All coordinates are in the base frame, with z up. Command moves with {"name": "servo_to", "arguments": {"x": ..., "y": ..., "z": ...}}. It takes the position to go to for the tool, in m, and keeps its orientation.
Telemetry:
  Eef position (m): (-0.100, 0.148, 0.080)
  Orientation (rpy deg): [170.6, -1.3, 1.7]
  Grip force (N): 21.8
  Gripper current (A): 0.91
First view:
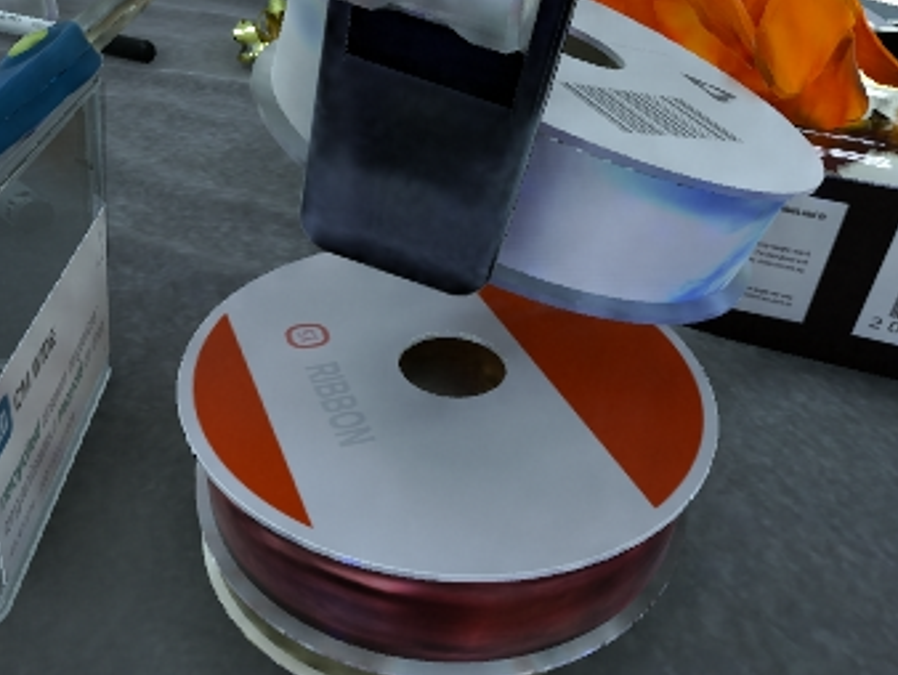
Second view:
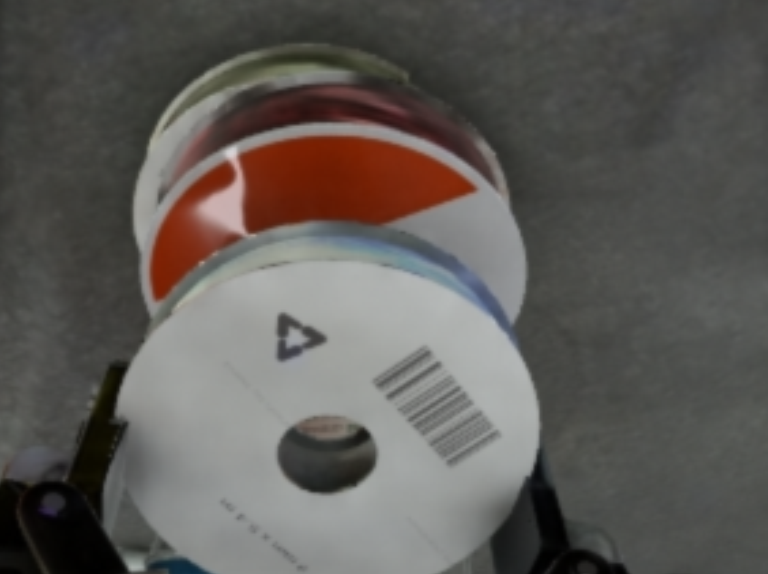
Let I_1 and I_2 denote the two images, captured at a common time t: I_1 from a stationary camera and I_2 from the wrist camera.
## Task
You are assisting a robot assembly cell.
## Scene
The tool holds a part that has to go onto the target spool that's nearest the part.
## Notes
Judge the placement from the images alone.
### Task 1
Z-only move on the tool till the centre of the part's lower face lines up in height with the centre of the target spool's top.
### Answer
{"name": "servo_to", "arguments": {"x": -0.100, "y": 0.148, "z": 0.039}}
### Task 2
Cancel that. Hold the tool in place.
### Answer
{"name": "servo_to", "arguments": {"x": -0.100, "y": 0.148, "z": 0.080}}
